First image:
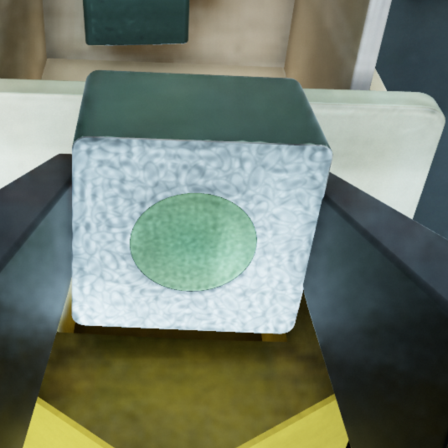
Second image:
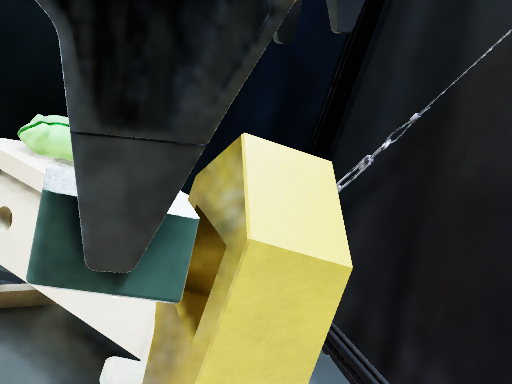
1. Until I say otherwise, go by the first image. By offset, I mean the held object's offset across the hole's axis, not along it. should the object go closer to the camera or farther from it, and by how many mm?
farther from the camera, 5.3 mm

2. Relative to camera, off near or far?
Near

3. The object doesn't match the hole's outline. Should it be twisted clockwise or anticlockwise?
clockwise

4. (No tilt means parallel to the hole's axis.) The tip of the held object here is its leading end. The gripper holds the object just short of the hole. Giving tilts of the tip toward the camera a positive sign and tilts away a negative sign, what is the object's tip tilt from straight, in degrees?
+7°

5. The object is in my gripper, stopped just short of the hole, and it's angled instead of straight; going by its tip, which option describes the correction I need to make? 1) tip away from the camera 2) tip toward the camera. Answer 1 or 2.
1

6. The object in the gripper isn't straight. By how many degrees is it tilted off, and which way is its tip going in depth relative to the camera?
7°, tip toward the camera

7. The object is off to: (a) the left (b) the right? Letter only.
b
